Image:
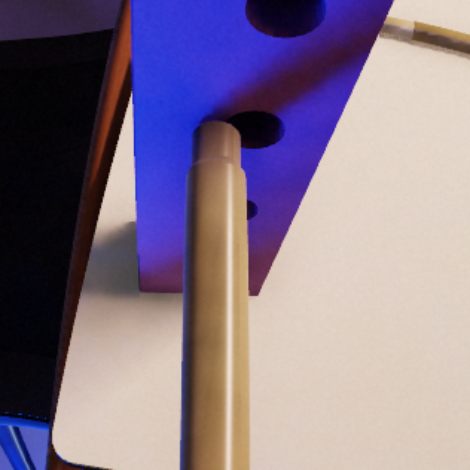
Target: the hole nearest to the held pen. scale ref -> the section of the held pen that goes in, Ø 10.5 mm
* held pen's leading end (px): (215, 134)
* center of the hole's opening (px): (253, 130)
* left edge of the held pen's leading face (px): (191, 135)
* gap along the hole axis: 1 mm
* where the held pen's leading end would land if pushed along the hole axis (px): (215, 131)
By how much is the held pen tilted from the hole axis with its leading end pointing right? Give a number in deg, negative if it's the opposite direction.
+0.2
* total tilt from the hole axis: 0.4°
